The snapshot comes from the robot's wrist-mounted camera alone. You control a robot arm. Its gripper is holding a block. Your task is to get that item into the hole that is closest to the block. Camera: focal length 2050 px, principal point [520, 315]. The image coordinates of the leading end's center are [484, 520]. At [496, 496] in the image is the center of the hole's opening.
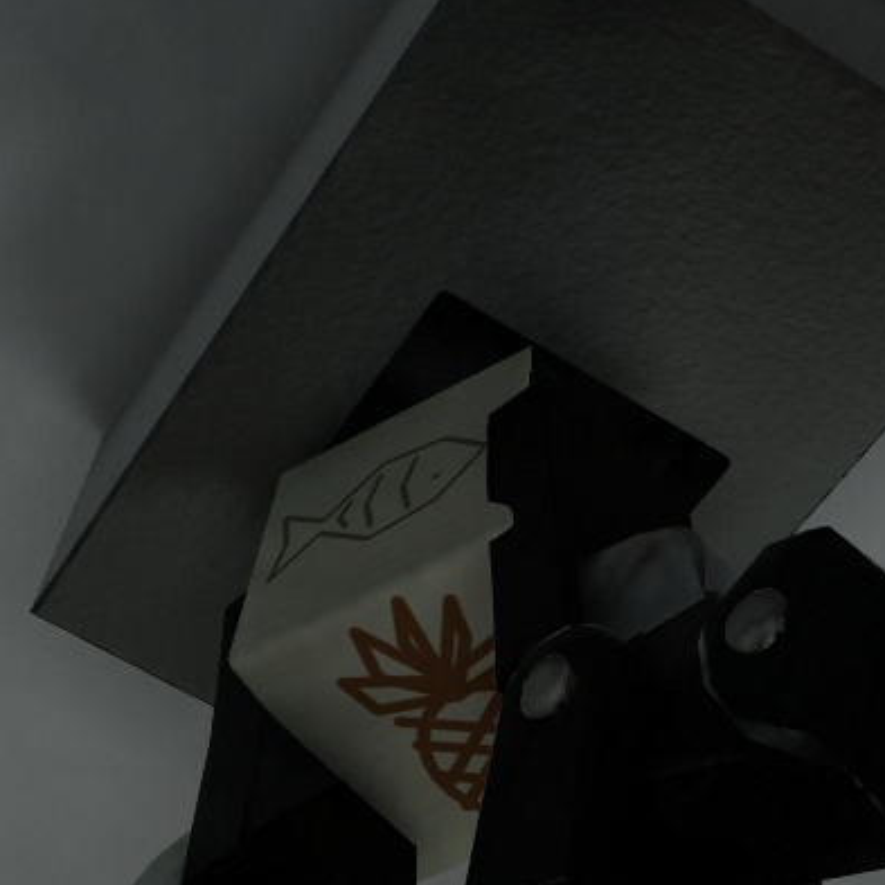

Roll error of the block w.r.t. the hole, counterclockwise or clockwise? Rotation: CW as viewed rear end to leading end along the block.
Clockwise
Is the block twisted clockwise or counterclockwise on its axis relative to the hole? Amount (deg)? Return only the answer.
Clockwise, 25°
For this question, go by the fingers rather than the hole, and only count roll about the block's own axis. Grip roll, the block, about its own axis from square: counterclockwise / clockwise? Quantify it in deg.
Clockwise, 8°
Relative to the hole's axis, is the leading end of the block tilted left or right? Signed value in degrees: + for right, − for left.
+1
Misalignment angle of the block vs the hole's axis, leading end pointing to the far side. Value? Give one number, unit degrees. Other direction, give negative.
+1
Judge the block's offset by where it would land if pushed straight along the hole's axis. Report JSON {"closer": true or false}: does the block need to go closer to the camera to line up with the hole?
{"closer": true}
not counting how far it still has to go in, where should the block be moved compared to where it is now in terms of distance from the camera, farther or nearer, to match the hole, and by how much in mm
nearer, 2.2 mm
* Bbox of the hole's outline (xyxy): [264, 287, 735, 684]
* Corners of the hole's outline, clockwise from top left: [441, 287], [735, 460], [545, 684], [264, 532]
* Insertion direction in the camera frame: [0.05, -0.48, 0.87]
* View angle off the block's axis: 34°
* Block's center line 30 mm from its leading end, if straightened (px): [464, 714]
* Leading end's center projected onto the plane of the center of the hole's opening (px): [485, 514]
